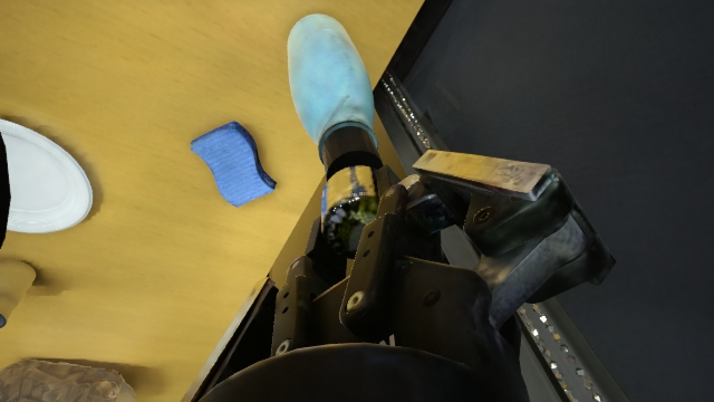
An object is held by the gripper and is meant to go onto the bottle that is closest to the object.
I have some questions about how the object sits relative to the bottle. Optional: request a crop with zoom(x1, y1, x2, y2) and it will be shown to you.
zoom(250, 90, 410, 250)
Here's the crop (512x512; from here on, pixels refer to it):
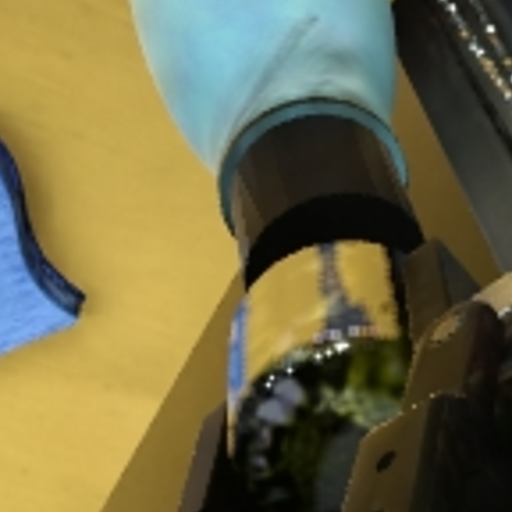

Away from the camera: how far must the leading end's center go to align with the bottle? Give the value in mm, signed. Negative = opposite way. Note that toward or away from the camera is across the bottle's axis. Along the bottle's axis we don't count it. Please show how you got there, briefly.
Leading end at (345,343), bottle at (337,274)
Gap along the axis ≈ 14.1 mm
Pushed straight on, it lands at (332,294)
Its miss has a component of 17.2 px away from the camera
Scale that way ≈ 4.52 px/mm
Offset = 17.2 / 4.52 = 3.8 mm
So: -3.8

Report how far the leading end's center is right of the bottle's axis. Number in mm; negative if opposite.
-2.0

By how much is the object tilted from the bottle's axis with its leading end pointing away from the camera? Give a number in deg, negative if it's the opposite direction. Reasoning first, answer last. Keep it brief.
If it were straight, the object would be seen about 40° from end-on
It's seen about 33° from end-on
Its back end leans 40 - 33 = 7° towards the camera, so its leading end points away from the camera
So: +7

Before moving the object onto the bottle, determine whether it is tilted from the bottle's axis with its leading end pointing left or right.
right

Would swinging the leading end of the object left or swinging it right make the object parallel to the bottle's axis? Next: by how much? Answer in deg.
left, 4°
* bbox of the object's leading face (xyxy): [231, 240, 459, 434]
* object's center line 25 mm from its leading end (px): (356,432)
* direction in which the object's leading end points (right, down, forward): [-0.07, -0.54, 0.84]
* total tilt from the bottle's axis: 9°
